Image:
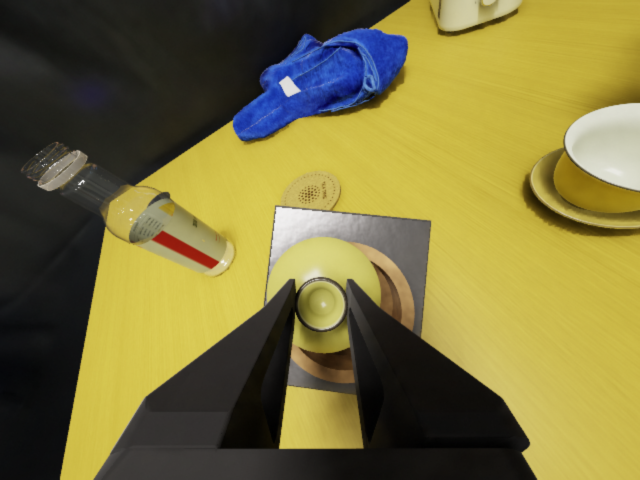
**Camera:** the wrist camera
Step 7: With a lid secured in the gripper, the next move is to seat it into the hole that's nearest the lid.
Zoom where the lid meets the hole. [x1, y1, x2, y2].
[180, 160, 490, 470]
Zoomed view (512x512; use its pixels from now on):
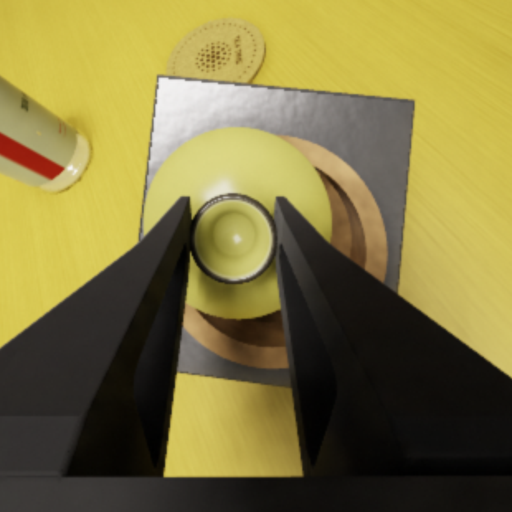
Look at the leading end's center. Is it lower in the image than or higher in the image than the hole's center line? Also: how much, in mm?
higher, 12 mm
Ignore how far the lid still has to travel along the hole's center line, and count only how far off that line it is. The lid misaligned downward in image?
No
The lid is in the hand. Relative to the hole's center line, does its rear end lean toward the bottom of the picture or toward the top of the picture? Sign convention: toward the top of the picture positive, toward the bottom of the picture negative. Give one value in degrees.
+2
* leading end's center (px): [236, 220]
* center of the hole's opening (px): [269, 250]
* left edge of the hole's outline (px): [175, 249]
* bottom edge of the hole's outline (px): [270, 347]
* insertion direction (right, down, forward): [0.04, 0.04, 1.00]
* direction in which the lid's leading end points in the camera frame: [0.05, 0.07, 1.00]
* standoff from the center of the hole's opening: 1 mm
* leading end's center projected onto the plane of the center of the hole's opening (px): [236, 219]
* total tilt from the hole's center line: 2°
